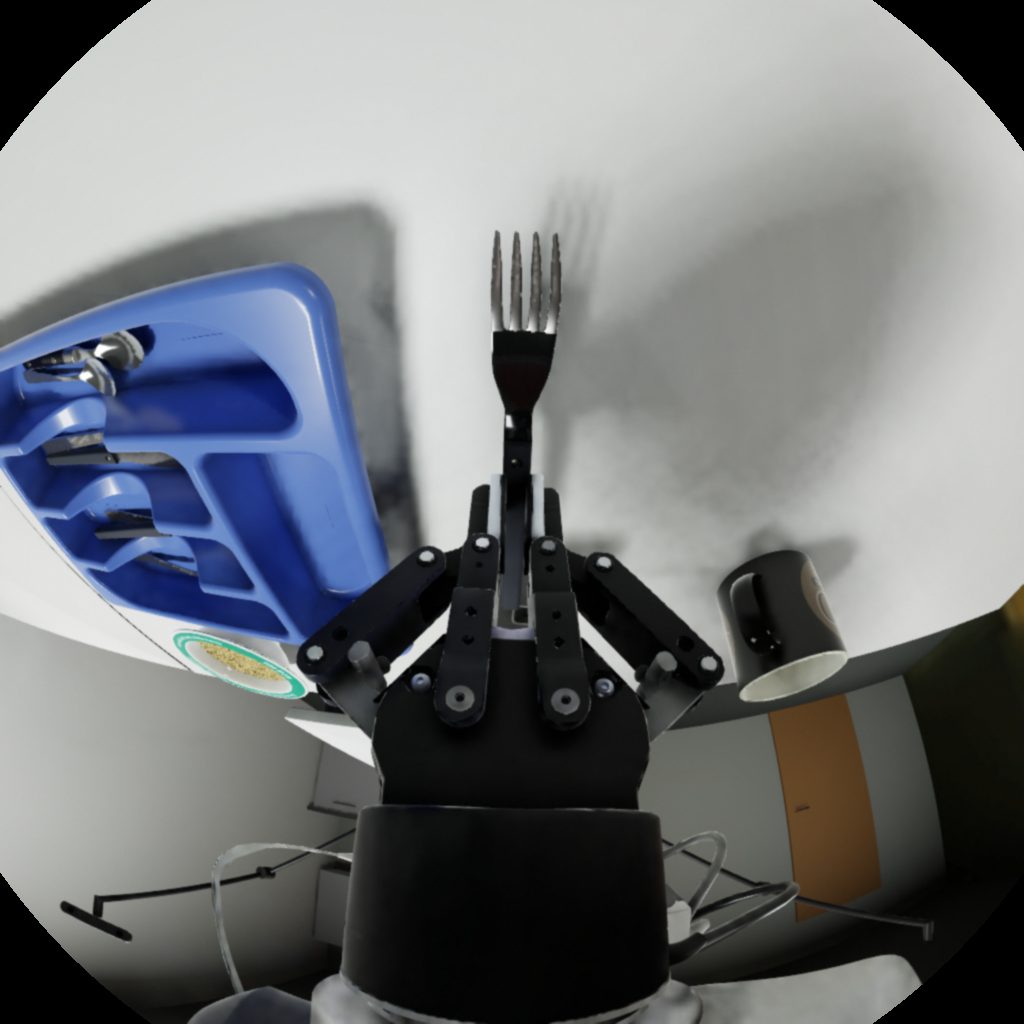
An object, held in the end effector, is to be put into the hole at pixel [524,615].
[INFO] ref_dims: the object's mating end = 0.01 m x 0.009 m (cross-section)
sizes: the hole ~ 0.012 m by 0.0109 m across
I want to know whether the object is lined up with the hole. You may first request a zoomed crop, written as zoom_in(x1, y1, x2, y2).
zoom_in(470, 550, 570, 650)
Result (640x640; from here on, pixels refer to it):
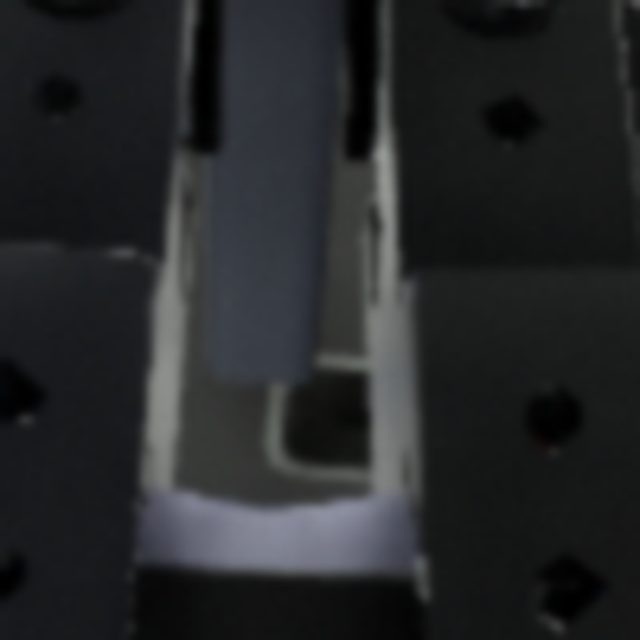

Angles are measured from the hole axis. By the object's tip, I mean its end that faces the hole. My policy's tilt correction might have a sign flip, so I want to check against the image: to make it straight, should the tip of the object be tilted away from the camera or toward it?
The tip should be tilted away from the camera.

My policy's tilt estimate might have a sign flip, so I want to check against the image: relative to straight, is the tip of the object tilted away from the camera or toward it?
The tip is tilted toward the camera.
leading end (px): (263, 347)
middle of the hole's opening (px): (346, 417)
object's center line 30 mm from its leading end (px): (272, 135)
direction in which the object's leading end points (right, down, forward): [-0.03, 0.73, 0.68]
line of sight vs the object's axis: 35°
